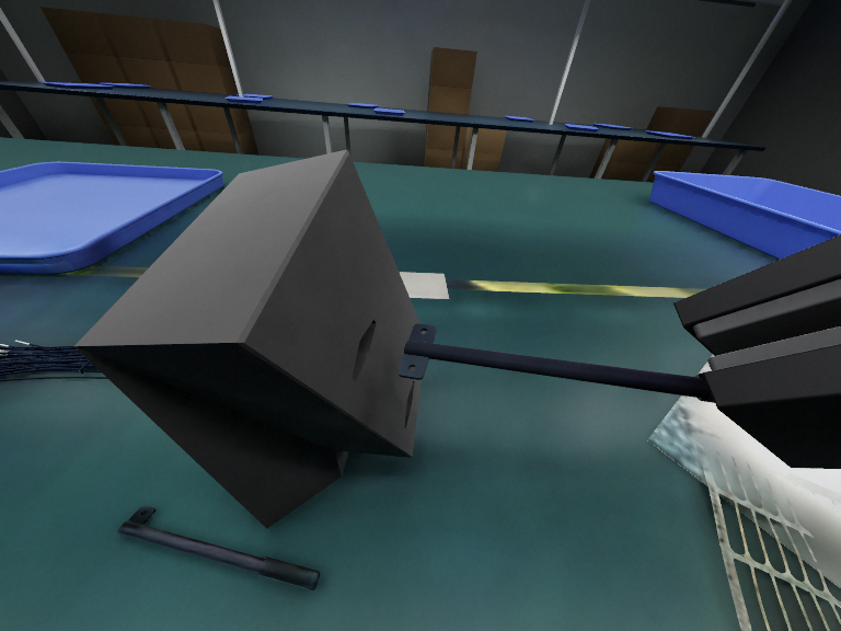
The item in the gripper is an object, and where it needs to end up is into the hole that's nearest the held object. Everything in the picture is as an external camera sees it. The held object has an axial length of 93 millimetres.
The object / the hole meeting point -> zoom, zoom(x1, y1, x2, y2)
zoom(330, 150, 700, 520)
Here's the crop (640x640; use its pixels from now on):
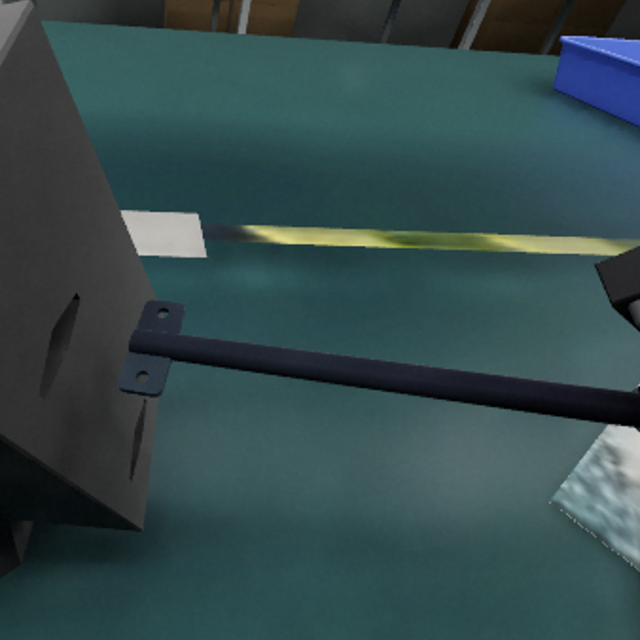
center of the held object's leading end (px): (132, 341)
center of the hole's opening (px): (60, 340)
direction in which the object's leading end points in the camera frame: [-0.95, -0.09, 0.29]
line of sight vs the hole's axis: 63 degrees
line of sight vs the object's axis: 71 degrees

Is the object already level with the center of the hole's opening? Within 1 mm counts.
no
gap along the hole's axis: 11.4 mm
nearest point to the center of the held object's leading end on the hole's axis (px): (124, 339)
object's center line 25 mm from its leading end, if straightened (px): (285, 339)
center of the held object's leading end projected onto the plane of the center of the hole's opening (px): (70, 342)

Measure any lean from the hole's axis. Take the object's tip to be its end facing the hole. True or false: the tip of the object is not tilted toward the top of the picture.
False

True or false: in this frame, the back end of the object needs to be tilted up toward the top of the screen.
True

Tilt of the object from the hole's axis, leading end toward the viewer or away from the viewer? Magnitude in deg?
1 degree away

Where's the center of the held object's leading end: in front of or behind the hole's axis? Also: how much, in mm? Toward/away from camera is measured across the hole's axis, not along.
3.9 mm behind

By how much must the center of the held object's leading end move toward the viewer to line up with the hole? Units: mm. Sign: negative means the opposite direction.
3.9
